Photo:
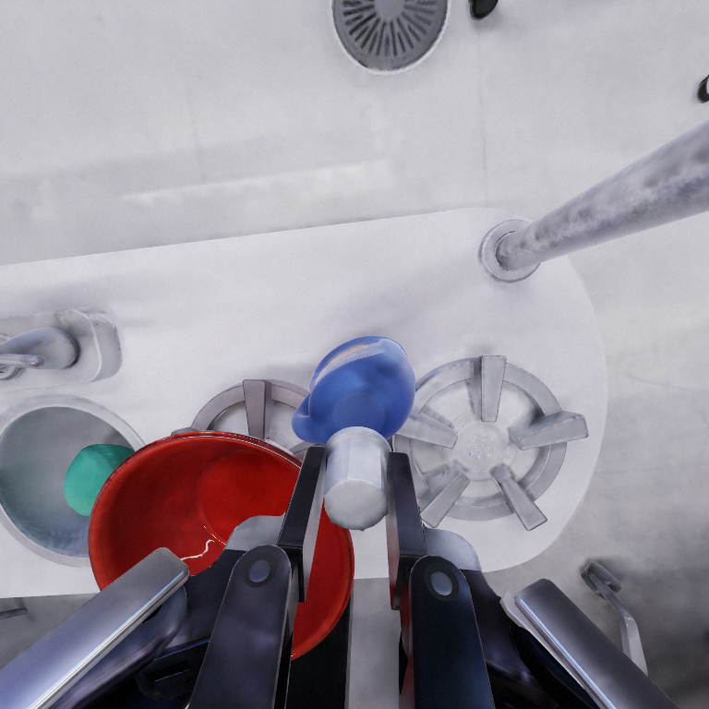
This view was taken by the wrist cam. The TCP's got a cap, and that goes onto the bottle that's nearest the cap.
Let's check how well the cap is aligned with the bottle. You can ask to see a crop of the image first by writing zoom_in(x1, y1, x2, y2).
zoom_in(260, 370, 440, 550)
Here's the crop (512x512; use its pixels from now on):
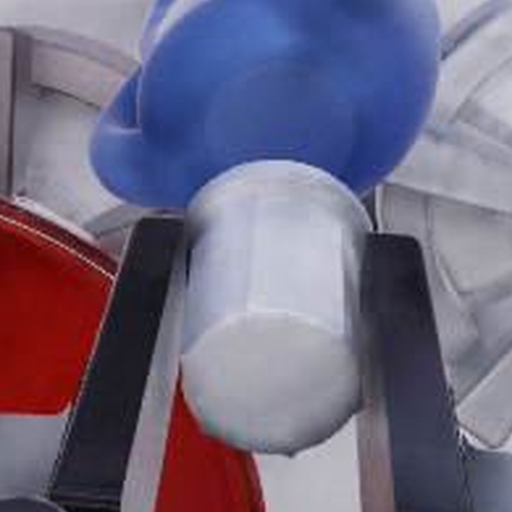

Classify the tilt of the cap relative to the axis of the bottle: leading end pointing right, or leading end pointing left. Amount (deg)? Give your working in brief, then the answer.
Leading end at [276, 244]
20 mm back along its center line: [272, 359]
If it were straight, that would be at [270, 336]
The difference has a component of 3.4 px right
At about 9.18 px/mm, that's 3.4 / 9.18 = 0.4 mm
Its back end leans asin(0.4 / 20) = 1° that way, so its leading end points left
Final answer: Left, 1 degree

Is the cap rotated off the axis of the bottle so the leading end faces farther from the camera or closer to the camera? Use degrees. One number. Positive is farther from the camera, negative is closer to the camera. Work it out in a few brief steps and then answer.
Leading end at [276, 244]
20 mm back along its center line: [272, 359]
If it were straight, that would be at [270, 336]
The difference has a component of 23.4 px farther from the camera
At about 8.4 px/mm, that's 23.4 / 8.4 = 2.8 mm
Its back end leans asin(2.8 / 20) = 8° that way, so its leading end points closer to the camera
Final answer: -8

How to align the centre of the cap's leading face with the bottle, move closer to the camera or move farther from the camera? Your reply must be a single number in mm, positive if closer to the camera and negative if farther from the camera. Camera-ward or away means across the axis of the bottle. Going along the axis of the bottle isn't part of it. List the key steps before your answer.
Leading end at [276, 244], bottle at [277, 133]
Gap along the axis ≈ 17.8 mm
Pushed straight on, it lands at [279, 187]
Its miss has a component of 53.6 px farther from the camera
Scale that way ≈ 6.17 px/mm
Offset = 53.6 / 6.17 = 8.7 mm
Final answer: 8.7

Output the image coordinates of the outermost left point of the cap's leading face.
[178, 237]

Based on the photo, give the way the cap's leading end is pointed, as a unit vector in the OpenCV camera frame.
[0.03, -0.28, 0.96]
